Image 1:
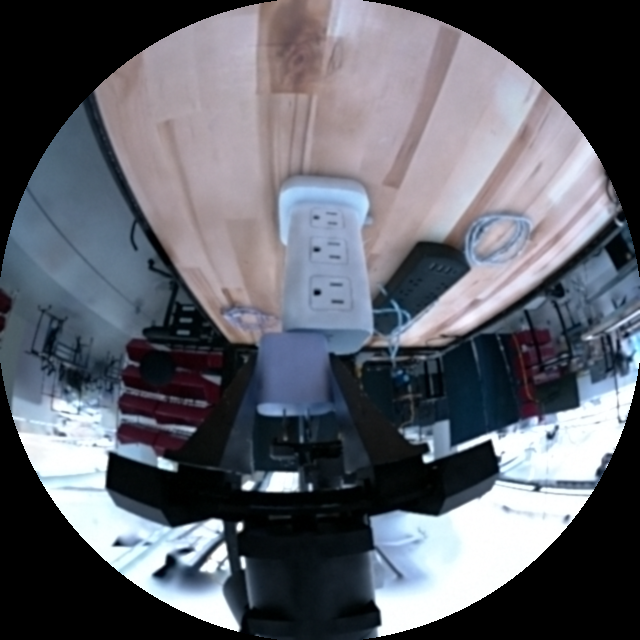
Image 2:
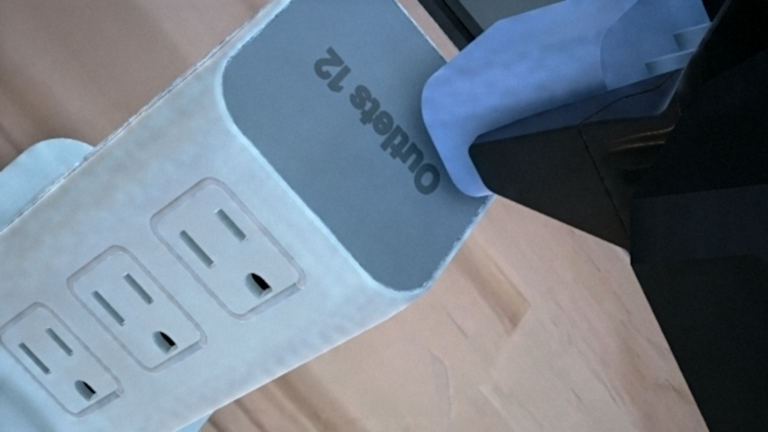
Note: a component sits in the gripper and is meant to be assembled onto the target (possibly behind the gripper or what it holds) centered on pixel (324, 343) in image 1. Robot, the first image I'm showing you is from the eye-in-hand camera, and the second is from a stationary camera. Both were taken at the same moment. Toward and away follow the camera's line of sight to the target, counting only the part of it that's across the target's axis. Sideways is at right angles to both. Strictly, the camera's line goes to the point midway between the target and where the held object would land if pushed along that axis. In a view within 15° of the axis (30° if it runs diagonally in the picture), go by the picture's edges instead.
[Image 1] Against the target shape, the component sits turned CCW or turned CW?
CW
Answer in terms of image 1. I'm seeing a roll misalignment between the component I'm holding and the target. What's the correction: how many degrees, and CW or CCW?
6° CCW
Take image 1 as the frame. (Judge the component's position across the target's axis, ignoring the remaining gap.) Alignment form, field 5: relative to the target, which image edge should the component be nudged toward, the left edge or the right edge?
Right edge
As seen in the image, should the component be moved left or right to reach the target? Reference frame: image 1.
Right
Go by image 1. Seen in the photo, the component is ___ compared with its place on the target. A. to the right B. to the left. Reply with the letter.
B
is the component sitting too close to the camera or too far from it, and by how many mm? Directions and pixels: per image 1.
too close to the camera, 16.1 mm
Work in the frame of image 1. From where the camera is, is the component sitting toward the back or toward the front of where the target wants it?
front
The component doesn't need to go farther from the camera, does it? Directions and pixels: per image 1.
Yes, it does.
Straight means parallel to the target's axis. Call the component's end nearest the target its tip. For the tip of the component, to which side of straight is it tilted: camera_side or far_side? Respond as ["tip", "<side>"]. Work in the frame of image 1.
["tip", "far_side"]
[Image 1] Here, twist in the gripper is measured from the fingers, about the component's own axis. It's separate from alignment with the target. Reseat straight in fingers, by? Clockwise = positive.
-7°
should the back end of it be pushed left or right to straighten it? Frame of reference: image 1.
left
